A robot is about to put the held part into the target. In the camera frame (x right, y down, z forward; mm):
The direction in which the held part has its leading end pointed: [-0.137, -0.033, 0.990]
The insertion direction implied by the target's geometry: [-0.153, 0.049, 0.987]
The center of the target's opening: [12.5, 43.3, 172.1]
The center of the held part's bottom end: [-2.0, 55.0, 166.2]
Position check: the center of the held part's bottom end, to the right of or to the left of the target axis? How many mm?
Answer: 15.1 mm left
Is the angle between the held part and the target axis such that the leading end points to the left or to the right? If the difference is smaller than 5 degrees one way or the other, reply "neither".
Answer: neither
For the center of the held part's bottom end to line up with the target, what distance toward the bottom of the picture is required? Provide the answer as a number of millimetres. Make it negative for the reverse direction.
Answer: -12.0
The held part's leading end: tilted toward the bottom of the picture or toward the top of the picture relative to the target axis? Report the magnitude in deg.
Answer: 5 degrees up
